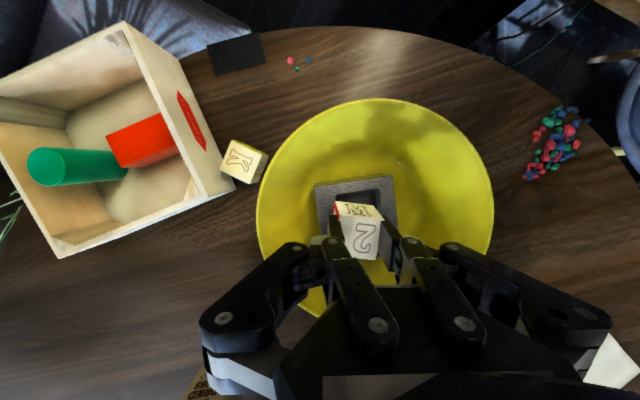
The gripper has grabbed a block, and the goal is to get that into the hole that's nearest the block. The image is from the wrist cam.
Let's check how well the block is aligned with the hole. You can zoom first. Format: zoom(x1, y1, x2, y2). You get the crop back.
zoom(270, 160, 410, 300)
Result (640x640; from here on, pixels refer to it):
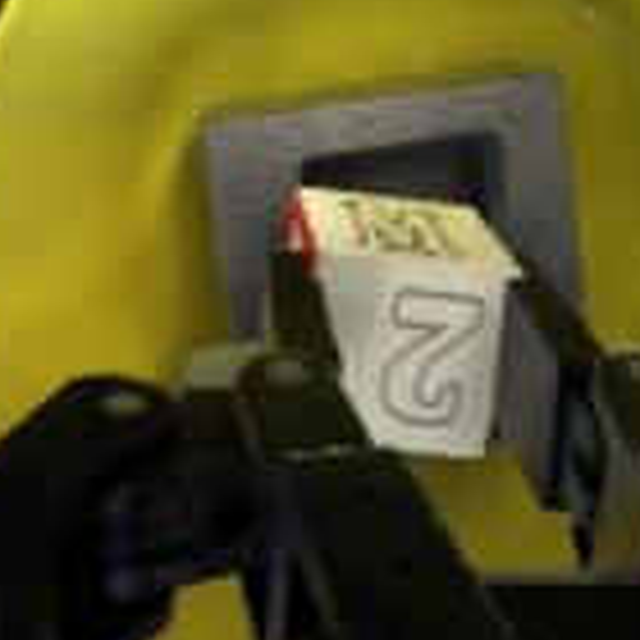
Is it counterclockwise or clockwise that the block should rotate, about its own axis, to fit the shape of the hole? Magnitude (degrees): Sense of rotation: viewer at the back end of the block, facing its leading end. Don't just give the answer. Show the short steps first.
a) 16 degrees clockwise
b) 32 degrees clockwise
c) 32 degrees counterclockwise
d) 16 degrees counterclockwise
Across its leading end, its midline runs from [279, 267] to [460, 289]
Matched to the hole, that would run from [279, 292] to [462, 264]
So it's rolled about 16° clockwise
Final answer: d
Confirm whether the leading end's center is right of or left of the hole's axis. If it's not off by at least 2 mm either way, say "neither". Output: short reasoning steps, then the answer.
Leading end at [370, 278], hole at [410, 238]
Gap along the axis ≈ 15.2 mm
Pushed straight in, it lands at [360, 259]
Its miss has a component of 49.3 px left
Scale that way ≈ 5.45 px/mm
Offset = 49.3 / 5.45 = 9.0 mm
Final answer: Left
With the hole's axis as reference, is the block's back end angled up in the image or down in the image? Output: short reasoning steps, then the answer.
Leading end at [370, 278]
30 mm back along its center line: [404, 354]
If it were straight, that would be at [396, 327]
The difference has a component of 27.1 px down in the image
At about 6.73 px/mm, that's 27.1 / 6.73 = 4.0 mm
Its back end leans asin(4.0 / 30) = 8° that way, so its leading end points up in the image
Final answer: Down
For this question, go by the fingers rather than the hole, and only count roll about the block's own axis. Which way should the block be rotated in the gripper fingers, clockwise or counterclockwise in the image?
Counterclockwise
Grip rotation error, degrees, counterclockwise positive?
-7°
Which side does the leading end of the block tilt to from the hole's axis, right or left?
Left
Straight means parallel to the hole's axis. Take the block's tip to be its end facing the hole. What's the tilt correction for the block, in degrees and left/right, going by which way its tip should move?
3° right
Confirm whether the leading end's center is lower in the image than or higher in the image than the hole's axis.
Lower
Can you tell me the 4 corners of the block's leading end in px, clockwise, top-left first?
[292, 184], [477, 207], [444, 367], [266, 347]
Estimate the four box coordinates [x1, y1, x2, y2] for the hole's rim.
[296, 128, 521, 345]
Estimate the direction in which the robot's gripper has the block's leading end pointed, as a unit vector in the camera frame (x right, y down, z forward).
[-0.04, -0.28, 0.96]
